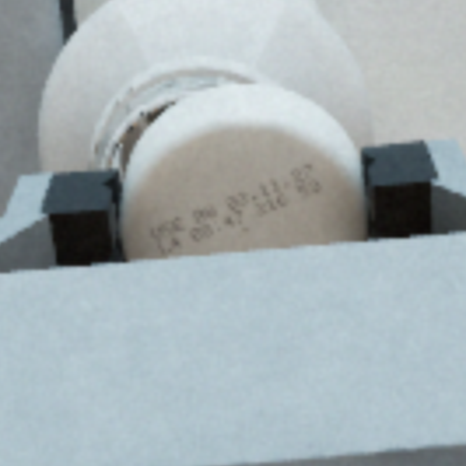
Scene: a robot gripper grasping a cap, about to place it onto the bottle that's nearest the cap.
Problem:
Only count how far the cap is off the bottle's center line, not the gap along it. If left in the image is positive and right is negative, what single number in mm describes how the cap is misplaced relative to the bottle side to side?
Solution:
-8 mm
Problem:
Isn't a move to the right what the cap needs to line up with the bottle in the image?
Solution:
No
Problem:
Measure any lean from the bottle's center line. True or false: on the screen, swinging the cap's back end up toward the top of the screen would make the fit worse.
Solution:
False
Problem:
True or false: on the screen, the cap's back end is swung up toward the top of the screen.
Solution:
False
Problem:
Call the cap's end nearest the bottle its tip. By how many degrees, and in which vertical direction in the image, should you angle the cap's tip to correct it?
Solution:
10.5° down
